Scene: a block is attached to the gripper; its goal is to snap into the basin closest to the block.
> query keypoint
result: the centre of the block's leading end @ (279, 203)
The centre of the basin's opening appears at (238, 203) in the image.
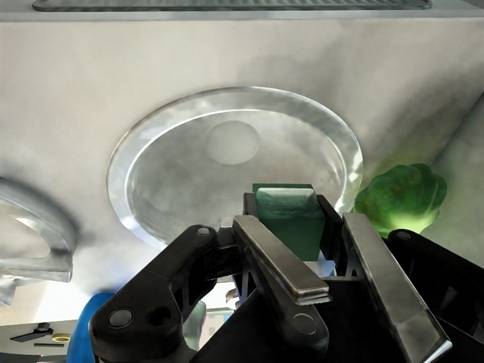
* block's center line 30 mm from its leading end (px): (287, 234)
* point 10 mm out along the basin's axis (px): (240, 215)
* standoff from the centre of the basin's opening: 7 mm
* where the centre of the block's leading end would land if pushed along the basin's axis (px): (277, 195)

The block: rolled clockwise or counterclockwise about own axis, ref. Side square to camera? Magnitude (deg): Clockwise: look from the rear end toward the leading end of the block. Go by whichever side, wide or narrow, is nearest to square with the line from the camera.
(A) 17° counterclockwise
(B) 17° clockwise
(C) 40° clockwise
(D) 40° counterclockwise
B

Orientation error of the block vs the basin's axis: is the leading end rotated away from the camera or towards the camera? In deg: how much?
away, 16°

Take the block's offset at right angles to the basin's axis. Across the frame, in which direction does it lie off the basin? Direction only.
right

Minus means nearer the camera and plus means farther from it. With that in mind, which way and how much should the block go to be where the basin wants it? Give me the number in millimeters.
+2 mm
